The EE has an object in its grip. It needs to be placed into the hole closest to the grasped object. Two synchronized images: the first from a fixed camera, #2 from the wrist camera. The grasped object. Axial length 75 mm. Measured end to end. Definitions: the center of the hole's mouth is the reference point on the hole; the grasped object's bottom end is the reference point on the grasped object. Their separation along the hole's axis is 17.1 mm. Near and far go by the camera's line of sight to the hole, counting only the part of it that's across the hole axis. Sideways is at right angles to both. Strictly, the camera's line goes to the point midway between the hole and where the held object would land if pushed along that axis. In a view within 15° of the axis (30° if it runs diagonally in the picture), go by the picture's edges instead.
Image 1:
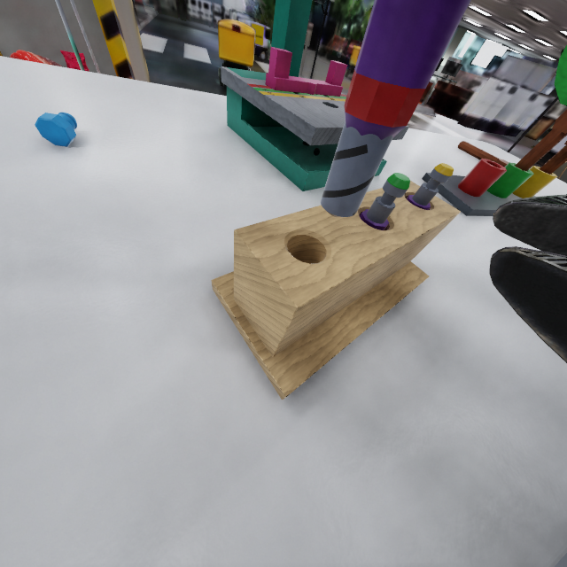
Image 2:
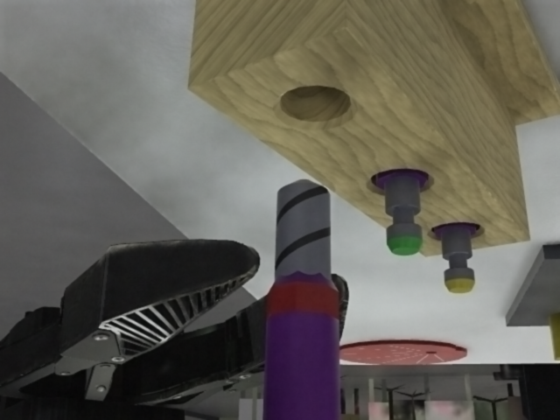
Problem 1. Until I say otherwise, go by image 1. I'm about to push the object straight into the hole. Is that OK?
No. Swing the object's back end 3° right, pivoting on its leading end. Move the object 0.0045 m left. Then guide it straight in.
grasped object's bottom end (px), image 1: [335, 213]
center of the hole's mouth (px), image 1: [308, 245]
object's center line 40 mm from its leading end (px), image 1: [413, 14]
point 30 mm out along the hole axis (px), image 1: [339, 167]
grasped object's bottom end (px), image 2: [303, 183]
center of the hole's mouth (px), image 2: [315, 109]
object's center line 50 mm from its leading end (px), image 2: [301, 412]
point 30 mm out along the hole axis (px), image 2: [314, 230]
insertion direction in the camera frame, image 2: [0.03, -0.93, 0.37]
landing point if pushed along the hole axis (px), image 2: [304, 117]
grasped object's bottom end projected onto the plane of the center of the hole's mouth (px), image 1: [318, 250]
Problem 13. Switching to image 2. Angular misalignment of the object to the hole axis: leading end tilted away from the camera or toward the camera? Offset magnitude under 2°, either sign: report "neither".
away
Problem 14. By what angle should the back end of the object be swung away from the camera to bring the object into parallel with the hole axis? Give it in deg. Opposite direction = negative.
+3
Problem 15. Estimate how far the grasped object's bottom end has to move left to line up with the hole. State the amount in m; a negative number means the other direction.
-0.0024
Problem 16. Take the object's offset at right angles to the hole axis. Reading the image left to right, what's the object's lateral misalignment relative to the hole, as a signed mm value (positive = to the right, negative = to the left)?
-2.4 mm
